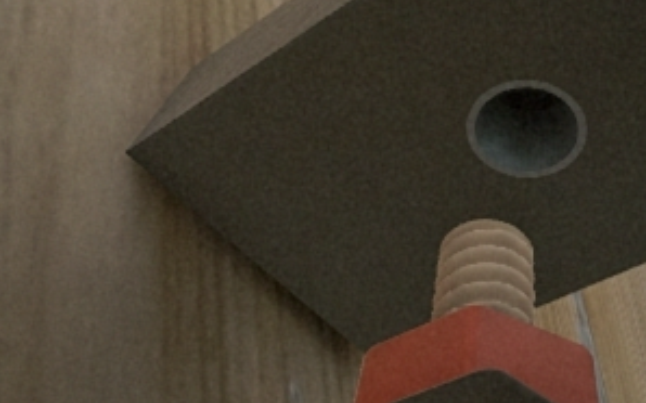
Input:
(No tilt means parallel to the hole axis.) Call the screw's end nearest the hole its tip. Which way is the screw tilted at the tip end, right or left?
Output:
Left

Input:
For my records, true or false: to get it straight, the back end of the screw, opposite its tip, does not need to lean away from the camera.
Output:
False

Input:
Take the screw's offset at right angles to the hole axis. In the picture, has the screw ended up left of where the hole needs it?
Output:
Yes

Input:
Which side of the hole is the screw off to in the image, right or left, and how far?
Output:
Left, 4 mm

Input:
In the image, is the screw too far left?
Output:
Yes

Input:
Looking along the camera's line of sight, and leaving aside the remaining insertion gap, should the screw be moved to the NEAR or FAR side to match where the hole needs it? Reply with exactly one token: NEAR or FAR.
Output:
FAR
